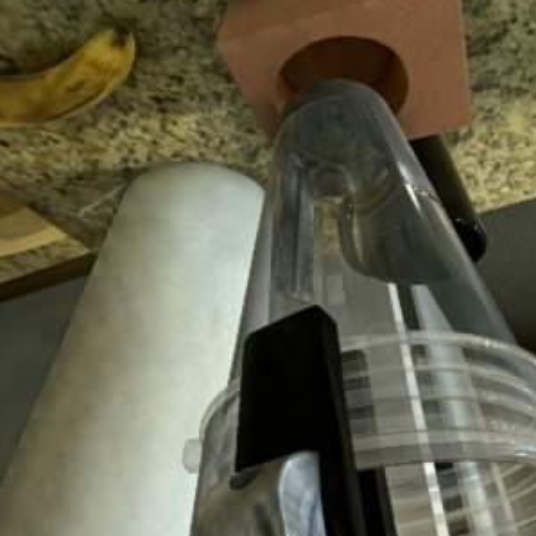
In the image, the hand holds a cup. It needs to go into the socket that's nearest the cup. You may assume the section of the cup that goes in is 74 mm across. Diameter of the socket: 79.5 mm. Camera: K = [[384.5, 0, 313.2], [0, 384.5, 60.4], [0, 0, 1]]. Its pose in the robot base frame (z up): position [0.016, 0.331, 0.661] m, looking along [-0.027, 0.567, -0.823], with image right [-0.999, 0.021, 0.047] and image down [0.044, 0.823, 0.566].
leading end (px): x=334, y=125
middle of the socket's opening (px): x=341, y=93
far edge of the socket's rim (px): x=347, y=141
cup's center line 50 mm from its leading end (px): x=344, y=189
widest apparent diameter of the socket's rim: 136 px
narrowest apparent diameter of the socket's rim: 104 px
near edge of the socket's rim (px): x=333, y=35
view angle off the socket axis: 40°
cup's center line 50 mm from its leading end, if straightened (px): x=343, y=196
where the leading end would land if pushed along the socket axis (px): x=333, y=118

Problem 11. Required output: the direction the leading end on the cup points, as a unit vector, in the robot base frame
[0.01, 0.10, -0.99]

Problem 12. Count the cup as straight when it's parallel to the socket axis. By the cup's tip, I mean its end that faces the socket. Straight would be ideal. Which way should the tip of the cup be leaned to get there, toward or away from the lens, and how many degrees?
Toward the lens, 6°

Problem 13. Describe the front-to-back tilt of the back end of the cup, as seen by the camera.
Leaning toward the camera

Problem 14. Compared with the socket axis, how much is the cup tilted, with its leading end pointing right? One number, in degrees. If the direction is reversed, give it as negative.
-1

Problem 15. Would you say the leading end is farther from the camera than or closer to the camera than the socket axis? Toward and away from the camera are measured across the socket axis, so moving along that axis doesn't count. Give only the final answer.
farther

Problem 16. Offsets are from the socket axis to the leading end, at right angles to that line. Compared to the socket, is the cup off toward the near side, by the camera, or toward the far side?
Toward the far side, 19 mm.

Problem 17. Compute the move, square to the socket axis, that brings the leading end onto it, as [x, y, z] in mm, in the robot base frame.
[-4.6, -19.7, 0.0]

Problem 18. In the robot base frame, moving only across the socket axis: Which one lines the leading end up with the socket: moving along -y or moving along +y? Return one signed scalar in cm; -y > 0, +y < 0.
2.0

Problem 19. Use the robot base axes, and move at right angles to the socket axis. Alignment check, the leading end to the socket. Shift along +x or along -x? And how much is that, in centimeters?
-x, 0.5 cm

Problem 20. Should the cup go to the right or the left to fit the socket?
It should go to the right.

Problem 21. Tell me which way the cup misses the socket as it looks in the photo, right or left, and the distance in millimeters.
Left, 7 millimeters
